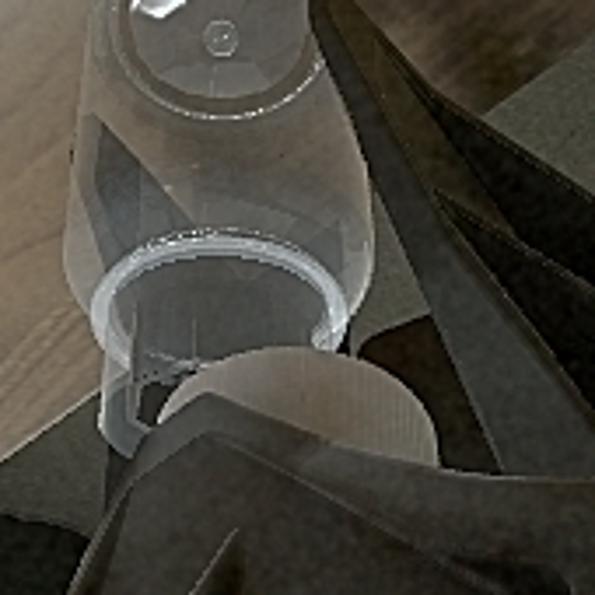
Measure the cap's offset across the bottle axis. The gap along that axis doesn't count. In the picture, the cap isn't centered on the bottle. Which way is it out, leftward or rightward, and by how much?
Rightward, 10.0 mm

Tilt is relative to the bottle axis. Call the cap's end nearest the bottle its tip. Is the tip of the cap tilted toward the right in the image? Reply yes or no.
yes

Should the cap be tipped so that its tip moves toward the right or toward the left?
Its tip should move toward the left.

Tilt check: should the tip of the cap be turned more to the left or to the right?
left

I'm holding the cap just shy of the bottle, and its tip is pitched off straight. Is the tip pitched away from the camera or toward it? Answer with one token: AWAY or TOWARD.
AWAY

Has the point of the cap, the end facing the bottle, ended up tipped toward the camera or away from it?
Away from it
